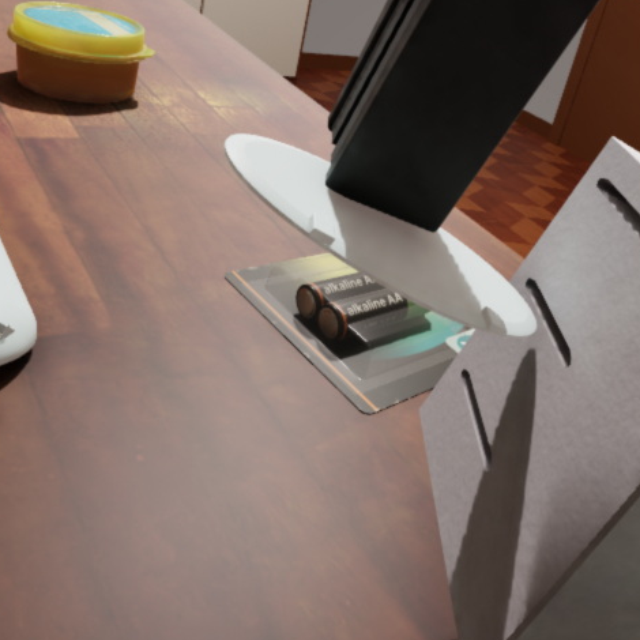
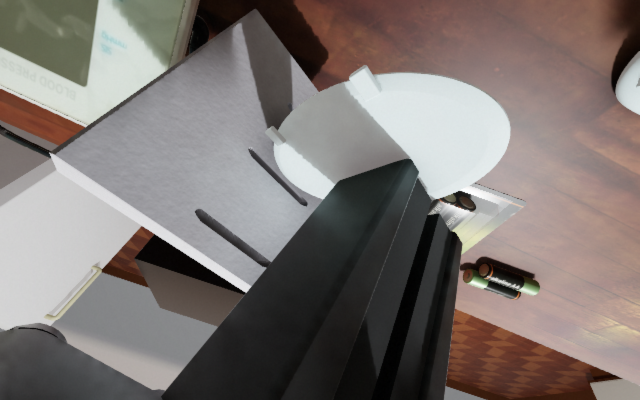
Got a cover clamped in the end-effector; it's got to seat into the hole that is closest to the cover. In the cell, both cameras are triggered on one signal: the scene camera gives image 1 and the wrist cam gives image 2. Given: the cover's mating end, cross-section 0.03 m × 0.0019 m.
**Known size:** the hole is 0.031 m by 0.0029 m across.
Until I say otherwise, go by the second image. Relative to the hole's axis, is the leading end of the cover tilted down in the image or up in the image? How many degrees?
up, 1 deg
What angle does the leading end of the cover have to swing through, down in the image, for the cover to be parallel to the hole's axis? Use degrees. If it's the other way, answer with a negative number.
1
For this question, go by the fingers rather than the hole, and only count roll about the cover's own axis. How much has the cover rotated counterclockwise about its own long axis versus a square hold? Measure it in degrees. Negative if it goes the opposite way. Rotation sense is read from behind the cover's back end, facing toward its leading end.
6
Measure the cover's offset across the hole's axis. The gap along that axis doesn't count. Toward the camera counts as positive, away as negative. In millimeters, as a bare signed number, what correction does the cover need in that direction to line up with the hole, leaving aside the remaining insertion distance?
2.4
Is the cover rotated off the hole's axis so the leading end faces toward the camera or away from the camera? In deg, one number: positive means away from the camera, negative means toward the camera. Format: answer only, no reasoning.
5
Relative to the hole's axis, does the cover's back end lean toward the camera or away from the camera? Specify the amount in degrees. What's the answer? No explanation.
toward, 5 deg
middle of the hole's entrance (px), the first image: [547, 317]
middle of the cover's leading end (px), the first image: [533, 316]
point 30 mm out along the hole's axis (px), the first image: [421, 259]
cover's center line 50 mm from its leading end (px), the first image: [323, 198]
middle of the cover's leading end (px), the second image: [288, 178]
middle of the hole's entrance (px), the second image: [279, 179]
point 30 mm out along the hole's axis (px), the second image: [337, 160]
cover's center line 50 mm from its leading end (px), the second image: [404, 145]
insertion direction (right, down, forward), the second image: [-0.66, 0.12, 0.74]
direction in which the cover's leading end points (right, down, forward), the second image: [-0.60, 0.07, 0.80]
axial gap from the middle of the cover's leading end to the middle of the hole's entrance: 0.0018 m
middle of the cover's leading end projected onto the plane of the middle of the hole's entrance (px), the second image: [285, 179]
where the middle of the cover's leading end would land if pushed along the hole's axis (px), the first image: [540, 319]
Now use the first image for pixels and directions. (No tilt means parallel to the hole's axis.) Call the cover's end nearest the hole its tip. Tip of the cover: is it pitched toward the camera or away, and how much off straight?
Away, 4°
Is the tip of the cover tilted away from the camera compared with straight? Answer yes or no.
yes
